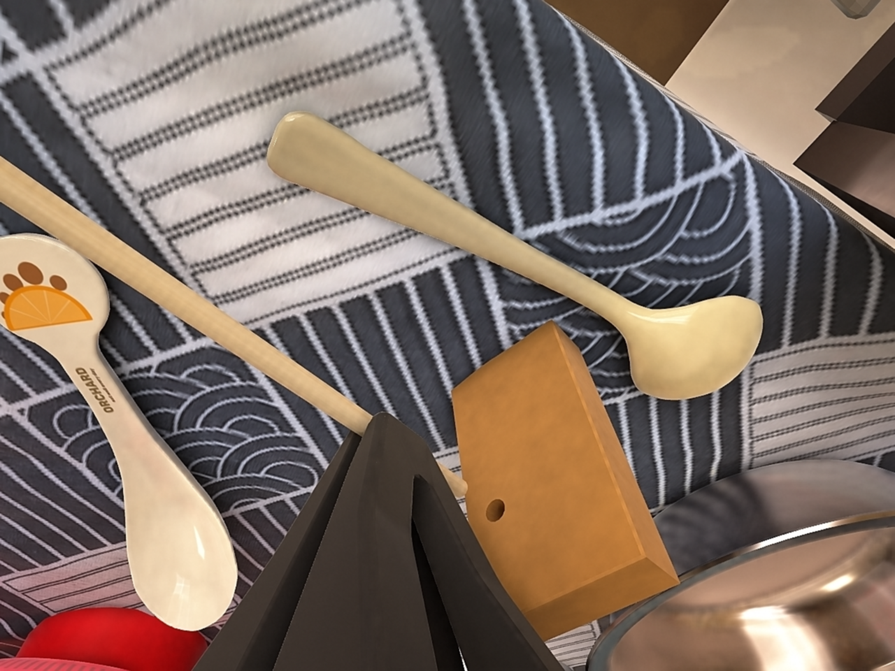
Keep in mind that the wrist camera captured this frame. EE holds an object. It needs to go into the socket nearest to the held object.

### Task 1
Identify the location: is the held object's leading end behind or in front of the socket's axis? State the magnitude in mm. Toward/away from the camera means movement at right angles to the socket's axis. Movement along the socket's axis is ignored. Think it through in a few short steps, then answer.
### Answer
Leading end at (461, 490), socket at (495, 510)
Gap along the axis ≈ 14.8 mm
Pushed straight in, it lands at (499, 514)
Its miss has a component of 5.5 px toward the viewer
Scale that way ≈ 2.96 px/mm
Offset = 5.5 / 2.96 = 1.9 mm
=> in front, 1.9 mm
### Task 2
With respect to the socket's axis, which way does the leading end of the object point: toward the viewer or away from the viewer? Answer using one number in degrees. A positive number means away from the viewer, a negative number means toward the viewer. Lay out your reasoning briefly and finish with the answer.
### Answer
Leading end at (461, 490)
50 mm back along its center line: (302, 382)
If it were straight, that would be at (293, 379)
The difference has a component of 8.2 px toward the viewer
At about 2.05 px/mm, that's 8.2 / 2.05 = 4.0 mm
Its tail end leans asin(4.0 / 50) = 5° that way, so its leading end points away from the viewer
=> 5
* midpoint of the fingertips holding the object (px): (388, 433)
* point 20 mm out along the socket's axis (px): (443, 476)
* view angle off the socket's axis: 44°
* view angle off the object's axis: 44°
